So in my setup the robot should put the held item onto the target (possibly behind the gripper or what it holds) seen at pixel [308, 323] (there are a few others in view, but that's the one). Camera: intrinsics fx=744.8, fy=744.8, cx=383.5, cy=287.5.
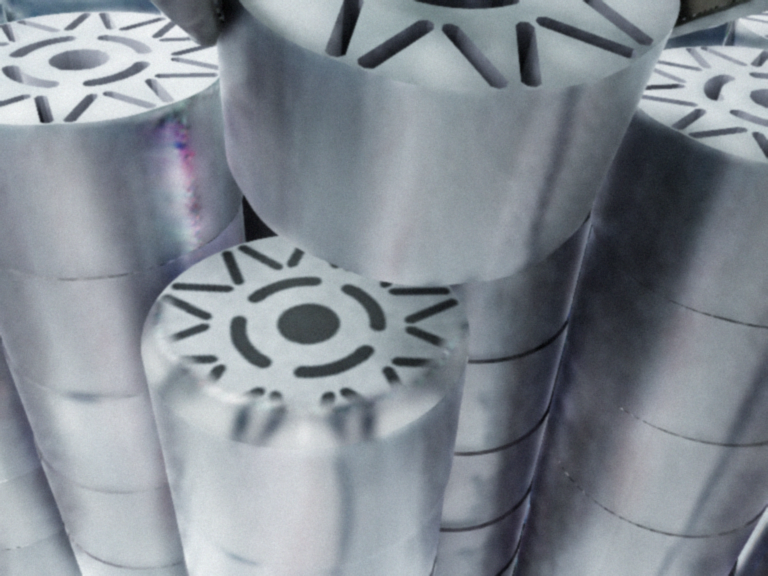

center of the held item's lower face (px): (414,141)
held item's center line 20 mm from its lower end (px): (428,56)
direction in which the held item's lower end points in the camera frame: [-0.10, 0.61, 0.78]
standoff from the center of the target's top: 4.36 cm
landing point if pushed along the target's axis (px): (402,307)
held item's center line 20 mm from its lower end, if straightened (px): (421,42)

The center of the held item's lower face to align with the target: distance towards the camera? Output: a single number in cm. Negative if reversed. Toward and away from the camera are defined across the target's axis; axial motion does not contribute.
0.63

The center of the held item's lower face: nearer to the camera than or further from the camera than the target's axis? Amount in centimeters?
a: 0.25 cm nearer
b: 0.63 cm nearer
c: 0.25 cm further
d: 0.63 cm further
d

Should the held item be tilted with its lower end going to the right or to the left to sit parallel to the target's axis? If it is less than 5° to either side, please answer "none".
none

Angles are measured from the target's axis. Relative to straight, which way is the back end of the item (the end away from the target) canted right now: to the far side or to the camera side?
Camera side
